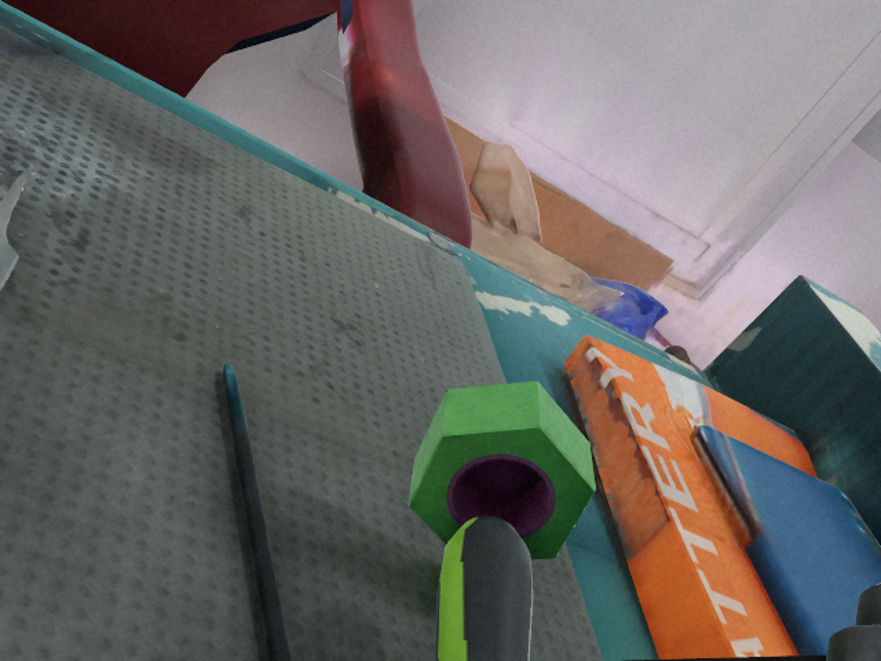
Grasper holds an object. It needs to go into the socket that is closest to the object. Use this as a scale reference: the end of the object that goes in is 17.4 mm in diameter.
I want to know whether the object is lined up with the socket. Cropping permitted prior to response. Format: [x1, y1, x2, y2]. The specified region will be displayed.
[310, 321, 650, 661]
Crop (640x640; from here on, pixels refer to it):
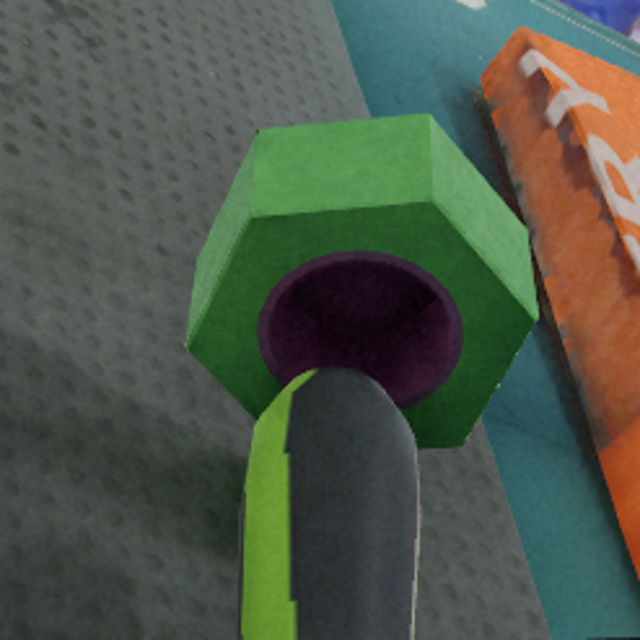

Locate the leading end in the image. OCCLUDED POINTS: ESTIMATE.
(334, 405)

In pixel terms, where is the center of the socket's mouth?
(359, 335)

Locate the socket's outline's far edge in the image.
(358, 408)

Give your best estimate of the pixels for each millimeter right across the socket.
9.2

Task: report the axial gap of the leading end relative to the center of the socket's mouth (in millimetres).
9

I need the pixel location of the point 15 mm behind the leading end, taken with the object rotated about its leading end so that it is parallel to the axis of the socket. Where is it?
(331, 505)

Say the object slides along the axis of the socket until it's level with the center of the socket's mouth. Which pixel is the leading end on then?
(335, 352)

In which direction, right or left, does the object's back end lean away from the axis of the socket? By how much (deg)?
0°

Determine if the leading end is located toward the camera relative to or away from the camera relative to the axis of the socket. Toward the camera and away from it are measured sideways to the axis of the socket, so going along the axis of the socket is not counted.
Away

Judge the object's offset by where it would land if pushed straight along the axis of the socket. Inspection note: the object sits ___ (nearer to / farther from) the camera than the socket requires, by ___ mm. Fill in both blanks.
Farther from, 2 mm

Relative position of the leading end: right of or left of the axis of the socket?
Left

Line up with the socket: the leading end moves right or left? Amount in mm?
3 mm right
